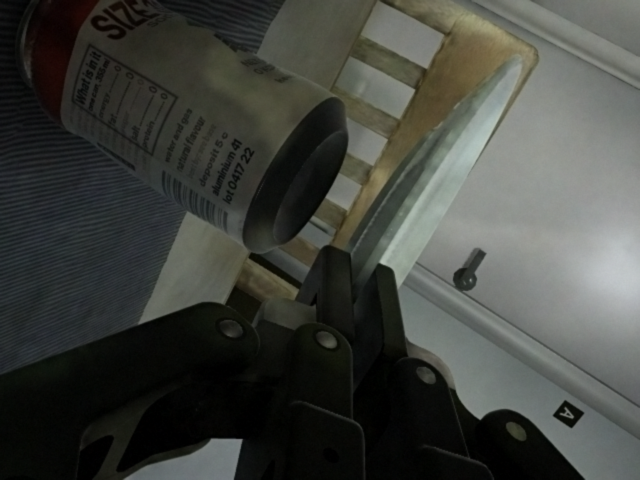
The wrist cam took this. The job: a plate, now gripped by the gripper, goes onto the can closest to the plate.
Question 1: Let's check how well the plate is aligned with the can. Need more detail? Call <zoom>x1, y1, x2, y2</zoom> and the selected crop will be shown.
<zoom>180, 20, 570, 410</zoom>
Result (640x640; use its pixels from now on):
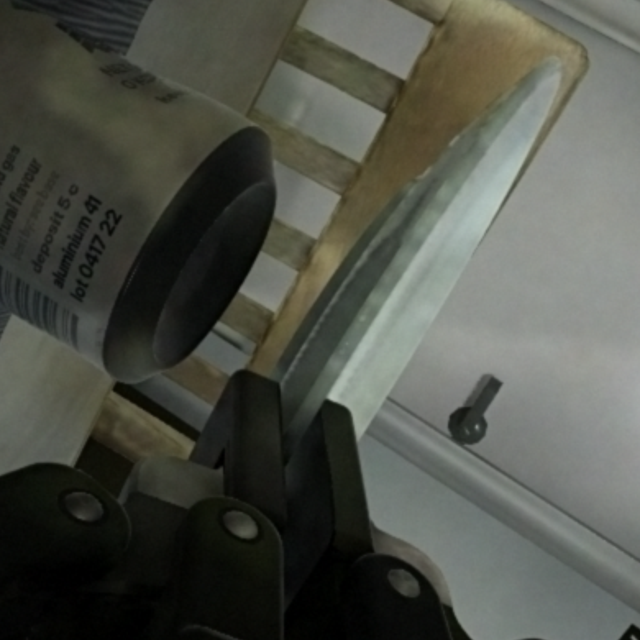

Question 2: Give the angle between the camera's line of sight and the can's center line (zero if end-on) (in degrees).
74.7

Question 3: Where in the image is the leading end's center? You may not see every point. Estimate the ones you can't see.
[327, 336]

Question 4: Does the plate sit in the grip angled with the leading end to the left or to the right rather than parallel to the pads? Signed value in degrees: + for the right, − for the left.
-65.1

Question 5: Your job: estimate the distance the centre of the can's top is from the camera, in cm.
23.1 cm

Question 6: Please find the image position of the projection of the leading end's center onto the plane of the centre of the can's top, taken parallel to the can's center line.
[212, 262]

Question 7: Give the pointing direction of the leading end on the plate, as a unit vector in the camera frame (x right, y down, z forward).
[-0.82, -0.53, 0.20]

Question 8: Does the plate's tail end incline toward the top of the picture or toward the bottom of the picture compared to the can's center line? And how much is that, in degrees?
0.5° up

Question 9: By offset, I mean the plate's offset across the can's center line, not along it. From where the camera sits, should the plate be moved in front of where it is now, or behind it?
behind

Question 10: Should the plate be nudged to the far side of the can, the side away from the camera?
Yes

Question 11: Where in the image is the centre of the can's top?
[212, 281]

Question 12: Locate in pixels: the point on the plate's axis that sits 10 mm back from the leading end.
[367, 361]

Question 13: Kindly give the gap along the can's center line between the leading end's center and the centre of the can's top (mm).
30.3

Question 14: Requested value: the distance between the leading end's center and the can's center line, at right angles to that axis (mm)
9.1
